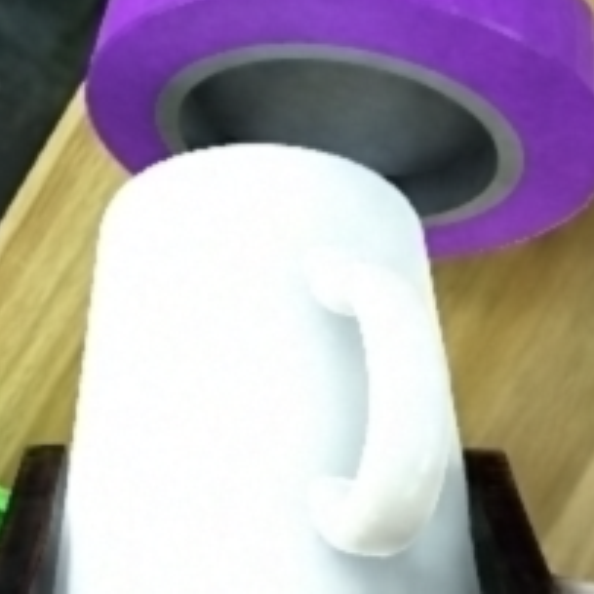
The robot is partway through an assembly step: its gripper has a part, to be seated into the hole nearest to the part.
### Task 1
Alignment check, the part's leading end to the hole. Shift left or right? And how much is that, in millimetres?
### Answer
right, 13.2 mm

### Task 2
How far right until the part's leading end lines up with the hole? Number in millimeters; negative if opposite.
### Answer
13.2

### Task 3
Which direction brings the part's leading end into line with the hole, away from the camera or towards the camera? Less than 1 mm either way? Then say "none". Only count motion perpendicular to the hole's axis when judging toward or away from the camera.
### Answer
towards

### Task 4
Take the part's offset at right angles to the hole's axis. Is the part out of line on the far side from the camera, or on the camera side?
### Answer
On the far side from the camera, 6.6 mm.

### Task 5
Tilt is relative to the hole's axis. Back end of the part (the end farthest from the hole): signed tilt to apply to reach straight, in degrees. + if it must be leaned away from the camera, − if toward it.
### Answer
5.7°

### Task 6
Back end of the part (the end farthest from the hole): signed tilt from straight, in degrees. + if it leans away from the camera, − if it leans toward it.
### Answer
-5.7°

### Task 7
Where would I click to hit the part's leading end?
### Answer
(259,218)

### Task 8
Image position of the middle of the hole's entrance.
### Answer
(332,148)

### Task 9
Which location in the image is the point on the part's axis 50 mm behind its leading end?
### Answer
(267,460)

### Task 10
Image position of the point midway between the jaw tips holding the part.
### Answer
(263,464)

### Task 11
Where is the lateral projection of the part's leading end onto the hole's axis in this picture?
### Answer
(324,215)
